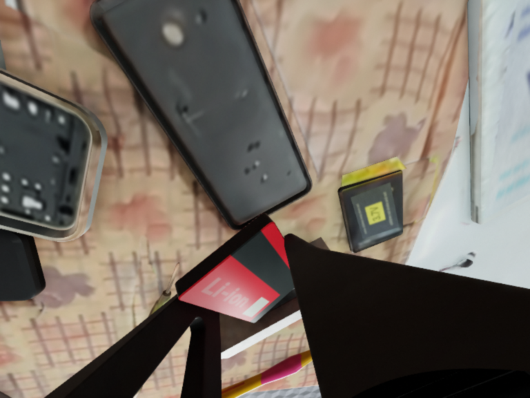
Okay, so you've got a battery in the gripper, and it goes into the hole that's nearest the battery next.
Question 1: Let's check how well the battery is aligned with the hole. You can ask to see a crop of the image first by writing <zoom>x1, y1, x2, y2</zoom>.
<zoom>200, 230, 340, 370</zoom>
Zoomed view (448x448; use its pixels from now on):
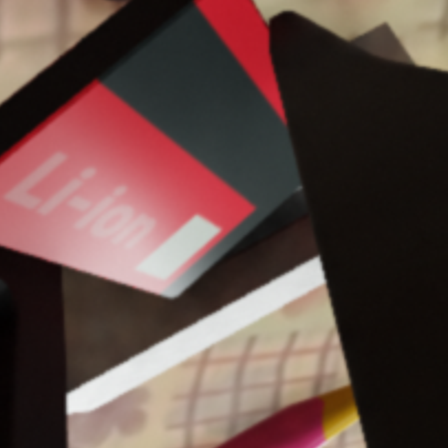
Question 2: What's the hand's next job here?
Tilt the battery's tail end 2° down in the image, pivoting on its leading end. Turn it 12° clockwise, as seen from its tail end. Shift the battery 2.6 mm right and 1.7 mm up in the image. Then push it straight in.
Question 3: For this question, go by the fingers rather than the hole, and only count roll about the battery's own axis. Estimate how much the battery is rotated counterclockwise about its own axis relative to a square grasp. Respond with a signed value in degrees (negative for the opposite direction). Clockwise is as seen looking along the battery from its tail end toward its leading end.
17
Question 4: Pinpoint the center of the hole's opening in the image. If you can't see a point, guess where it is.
[274, 205]
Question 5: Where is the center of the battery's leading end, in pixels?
[250, 208]
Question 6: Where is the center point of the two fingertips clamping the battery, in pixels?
[159, 123]
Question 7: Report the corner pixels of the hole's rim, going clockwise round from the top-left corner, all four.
[173, 236], [357, 135], [379, 173], [187, 279]
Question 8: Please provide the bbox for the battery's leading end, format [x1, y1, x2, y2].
[157, 124, 342, 300]
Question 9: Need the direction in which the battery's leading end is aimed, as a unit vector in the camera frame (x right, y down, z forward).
[0.34, 0.59, 0.74]
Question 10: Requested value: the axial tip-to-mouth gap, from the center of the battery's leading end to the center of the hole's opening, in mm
7.8
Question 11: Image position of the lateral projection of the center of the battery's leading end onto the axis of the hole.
[263, 197]
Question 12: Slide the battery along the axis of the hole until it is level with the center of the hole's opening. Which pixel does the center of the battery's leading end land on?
[261, 216]
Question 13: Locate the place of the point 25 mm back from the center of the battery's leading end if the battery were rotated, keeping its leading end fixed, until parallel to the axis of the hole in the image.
[206, 177]
